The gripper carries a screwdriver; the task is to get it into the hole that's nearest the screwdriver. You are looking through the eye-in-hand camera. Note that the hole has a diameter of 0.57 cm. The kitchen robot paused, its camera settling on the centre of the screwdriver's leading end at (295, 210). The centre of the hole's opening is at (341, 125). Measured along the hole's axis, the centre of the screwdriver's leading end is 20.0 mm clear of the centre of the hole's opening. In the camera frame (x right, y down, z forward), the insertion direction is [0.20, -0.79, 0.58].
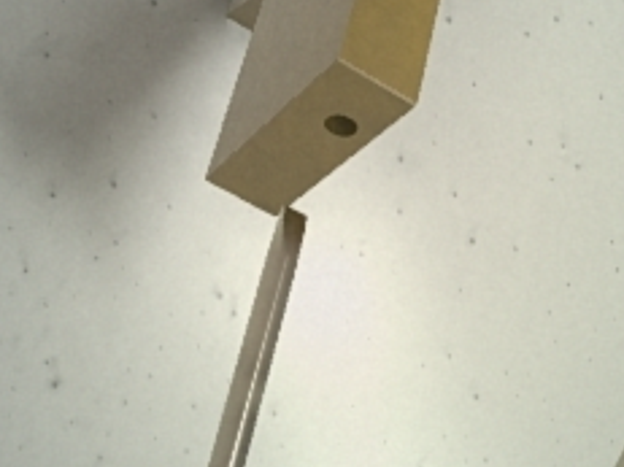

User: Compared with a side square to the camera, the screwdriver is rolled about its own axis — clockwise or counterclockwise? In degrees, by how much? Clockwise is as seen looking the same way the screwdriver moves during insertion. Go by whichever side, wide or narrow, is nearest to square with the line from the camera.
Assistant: Unclear from this view: probably between 46 degrees clockwise and 10 degrees clockwise. A closer look or another angle would help.
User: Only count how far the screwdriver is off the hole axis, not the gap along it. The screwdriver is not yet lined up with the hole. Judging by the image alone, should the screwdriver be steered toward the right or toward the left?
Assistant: Toward the right
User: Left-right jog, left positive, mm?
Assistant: -3.6 mm
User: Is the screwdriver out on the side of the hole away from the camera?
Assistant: No
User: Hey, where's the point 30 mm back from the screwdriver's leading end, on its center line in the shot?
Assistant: (248, 382)
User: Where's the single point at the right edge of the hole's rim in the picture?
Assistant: (357, 130)
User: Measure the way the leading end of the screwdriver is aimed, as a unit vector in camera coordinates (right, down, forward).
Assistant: [0.20, -0.80, 0.57]
